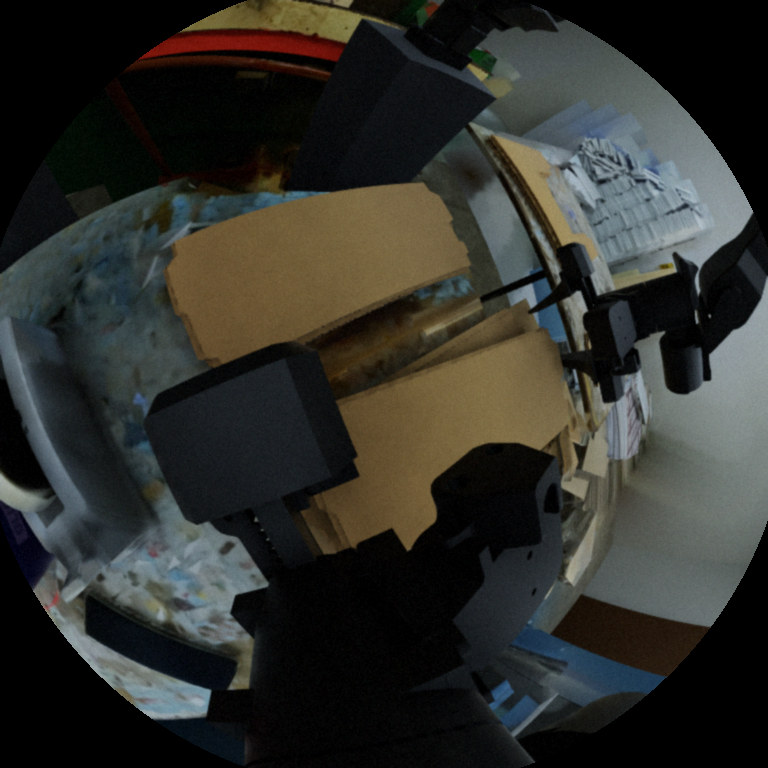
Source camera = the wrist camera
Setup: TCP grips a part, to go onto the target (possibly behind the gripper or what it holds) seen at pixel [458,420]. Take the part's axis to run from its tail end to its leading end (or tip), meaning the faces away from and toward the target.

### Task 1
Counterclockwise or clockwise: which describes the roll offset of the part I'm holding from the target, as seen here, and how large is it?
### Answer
Clockwise, 10°.
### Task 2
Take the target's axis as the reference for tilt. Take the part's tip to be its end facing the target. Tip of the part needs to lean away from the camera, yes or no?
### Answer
No
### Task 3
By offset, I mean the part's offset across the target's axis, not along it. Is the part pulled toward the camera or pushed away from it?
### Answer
pushed
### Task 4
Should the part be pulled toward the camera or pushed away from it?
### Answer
pulled
